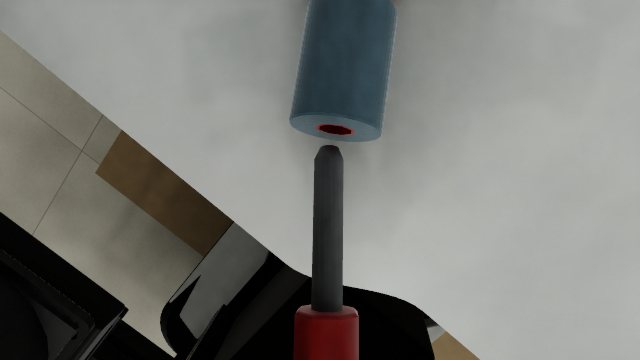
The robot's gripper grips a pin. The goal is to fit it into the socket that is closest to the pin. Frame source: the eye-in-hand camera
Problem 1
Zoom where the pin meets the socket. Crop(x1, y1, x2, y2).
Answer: crop(270, 120, 430, 280)
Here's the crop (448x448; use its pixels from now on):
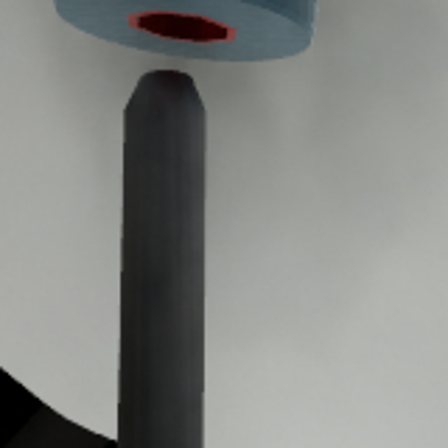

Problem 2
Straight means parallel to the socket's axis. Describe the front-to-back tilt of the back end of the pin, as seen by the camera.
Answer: Leaning toward the camera

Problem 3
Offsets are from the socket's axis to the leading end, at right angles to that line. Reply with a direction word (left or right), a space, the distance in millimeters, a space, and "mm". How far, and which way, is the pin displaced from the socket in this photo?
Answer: left 1 mm

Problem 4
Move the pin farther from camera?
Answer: No

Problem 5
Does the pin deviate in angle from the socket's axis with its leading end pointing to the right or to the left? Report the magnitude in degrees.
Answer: left, 7°

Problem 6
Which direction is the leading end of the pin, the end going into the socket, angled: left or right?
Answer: left
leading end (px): [166, 75]
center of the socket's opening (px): [181, 27]
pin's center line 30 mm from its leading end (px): [161, 382]
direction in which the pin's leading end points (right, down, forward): [0.02, -0.99, 0.16]
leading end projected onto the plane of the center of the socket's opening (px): [172, 36]
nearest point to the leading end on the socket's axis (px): [175, 69]
